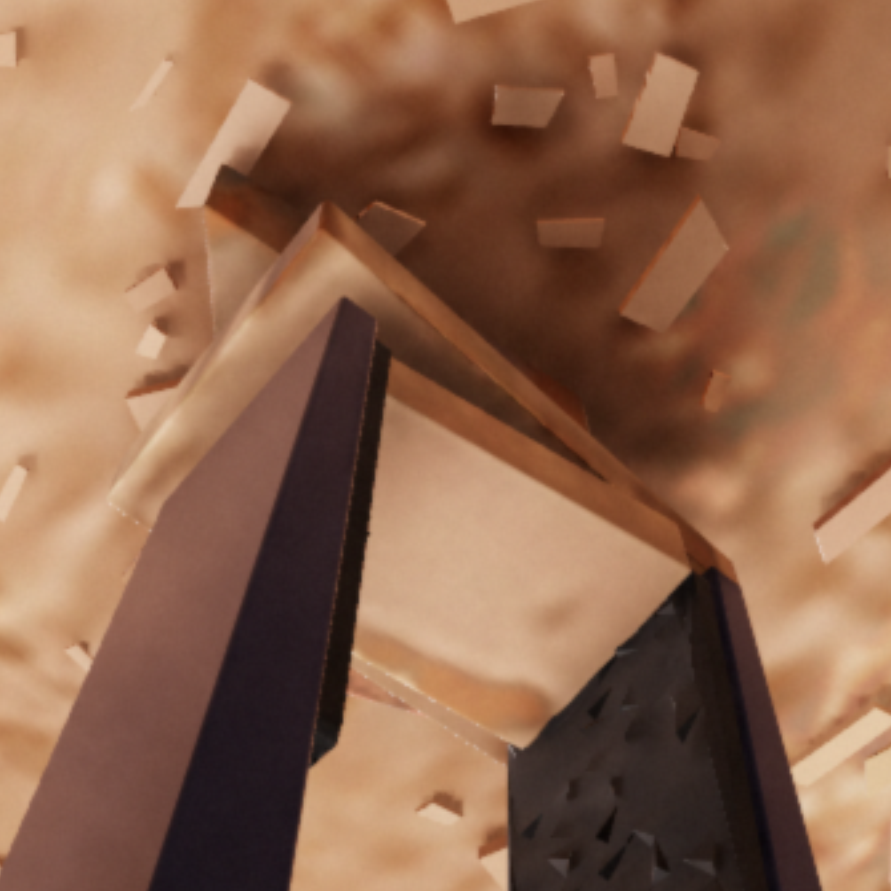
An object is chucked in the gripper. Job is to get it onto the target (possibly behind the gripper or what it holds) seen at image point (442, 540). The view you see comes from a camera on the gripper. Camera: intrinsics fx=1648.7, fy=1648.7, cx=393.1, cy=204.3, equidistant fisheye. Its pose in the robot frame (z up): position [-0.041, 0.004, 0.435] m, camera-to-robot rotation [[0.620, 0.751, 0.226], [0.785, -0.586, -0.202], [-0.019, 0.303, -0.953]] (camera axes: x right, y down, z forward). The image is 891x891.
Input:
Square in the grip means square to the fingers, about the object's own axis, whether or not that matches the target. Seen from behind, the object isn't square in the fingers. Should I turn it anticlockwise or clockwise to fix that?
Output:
clockwise
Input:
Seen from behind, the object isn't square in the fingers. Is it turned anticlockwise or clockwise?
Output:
anticlockwise
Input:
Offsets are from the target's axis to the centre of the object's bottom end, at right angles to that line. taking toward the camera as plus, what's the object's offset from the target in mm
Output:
+3 mm
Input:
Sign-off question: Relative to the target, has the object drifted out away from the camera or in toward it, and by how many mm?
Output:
In toward the camera, 3 mm
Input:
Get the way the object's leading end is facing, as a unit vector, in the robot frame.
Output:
[0.00, -0.01, -1.00]
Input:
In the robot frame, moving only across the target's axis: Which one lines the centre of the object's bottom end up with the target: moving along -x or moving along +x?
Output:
+x
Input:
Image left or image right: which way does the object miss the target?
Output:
Image right
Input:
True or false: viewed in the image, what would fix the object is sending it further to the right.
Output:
False
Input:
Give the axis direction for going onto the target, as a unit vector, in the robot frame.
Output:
[0.00, 0.00, -1.00]
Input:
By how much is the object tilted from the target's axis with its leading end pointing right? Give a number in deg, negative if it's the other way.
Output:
0
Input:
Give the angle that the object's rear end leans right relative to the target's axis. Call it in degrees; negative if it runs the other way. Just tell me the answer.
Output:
0
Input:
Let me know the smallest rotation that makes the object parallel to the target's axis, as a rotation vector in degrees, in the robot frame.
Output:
[0, 0, 0]
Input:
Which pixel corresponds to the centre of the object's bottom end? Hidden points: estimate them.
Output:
(454, 530)
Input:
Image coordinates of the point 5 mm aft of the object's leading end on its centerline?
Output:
(455, 558)
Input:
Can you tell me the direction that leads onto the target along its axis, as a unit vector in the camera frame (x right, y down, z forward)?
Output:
[0.02, -0.30, 0.95]
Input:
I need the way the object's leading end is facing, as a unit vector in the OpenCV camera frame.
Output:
[0.01, -0.30, 0.95]
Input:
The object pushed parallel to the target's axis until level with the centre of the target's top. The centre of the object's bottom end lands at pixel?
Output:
(453, 515)
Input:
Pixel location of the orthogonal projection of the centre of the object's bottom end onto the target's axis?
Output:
(443, 556)
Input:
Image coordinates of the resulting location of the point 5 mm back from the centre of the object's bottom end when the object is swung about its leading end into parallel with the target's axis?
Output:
(455, 558)
